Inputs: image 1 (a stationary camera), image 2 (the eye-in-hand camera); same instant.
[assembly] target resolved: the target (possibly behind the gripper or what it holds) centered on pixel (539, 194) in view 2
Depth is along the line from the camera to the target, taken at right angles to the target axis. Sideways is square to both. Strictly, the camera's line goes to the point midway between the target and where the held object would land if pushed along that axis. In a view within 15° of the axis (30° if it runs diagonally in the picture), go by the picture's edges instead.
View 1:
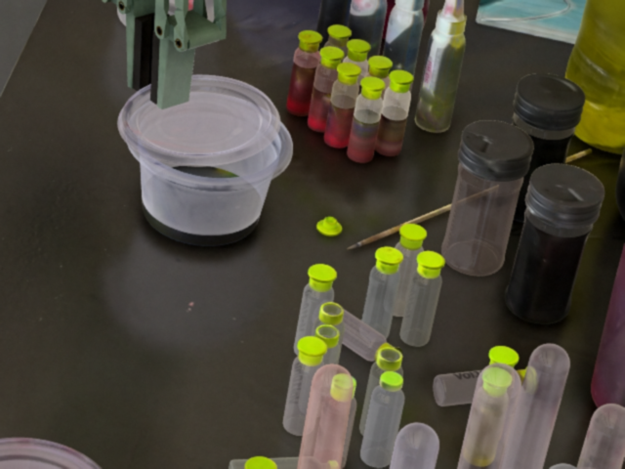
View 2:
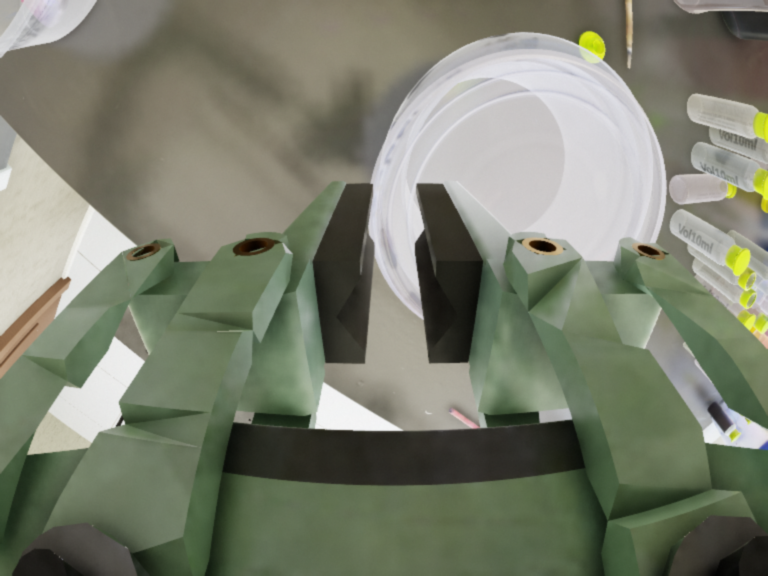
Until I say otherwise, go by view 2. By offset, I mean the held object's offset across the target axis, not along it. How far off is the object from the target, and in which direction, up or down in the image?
7.5 mm down
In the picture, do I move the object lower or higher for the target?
Move it higher in the picture.
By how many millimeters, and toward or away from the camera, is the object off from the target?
2.2 mm toward the camera.
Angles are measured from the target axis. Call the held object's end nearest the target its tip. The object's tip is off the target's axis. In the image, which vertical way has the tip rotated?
Up
